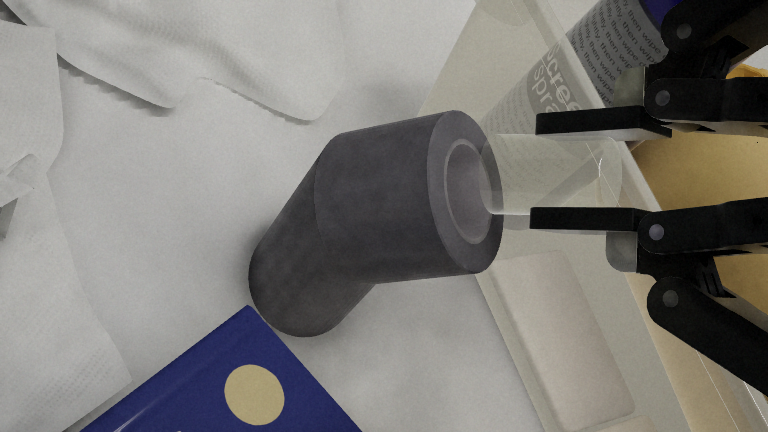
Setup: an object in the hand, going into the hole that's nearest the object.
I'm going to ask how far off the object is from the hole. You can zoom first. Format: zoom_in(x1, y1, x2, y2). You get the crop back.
zoom_in(370, 70, 660, 360)
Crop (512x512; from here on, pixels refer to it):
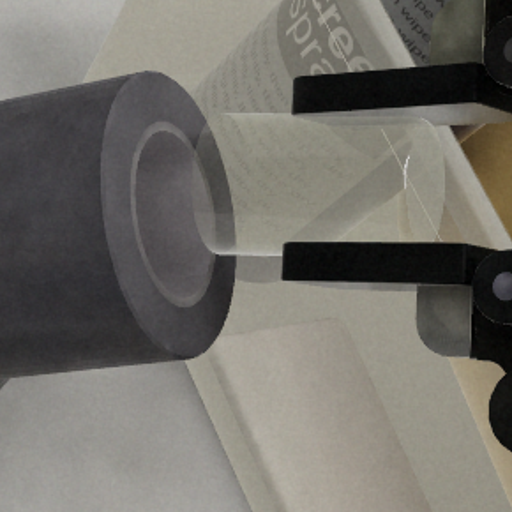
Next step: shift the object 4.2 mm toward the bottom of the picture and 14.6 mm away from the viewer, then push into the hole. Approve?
Not yet. That move goes the wrong way. Swing the object's back end 9 degrees toward the top of the picture, pivoting on its leading end. Move the object 4.2 mm toward the bottom of the picture and 14.6 mm toward the viewer. Then push it straight in.
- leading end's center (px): (221, 183)
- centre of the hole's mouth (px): (175, 214)
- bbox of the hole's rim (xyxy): [135, 131, 211, 297]
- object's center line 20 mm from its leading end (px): (323, 184)
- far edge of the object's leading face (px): (249, 179)
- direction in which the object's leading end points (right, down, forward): [-0.86, -0.03, 0.51]
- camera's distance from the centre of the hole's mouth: 30.7 cm
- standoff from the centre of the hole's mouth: 3.4 mm
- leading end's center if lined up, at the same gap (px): (191, 211)
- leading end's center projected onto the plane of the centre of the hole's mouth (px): (205, 186)
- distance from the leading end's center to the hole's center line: 15.2 mm
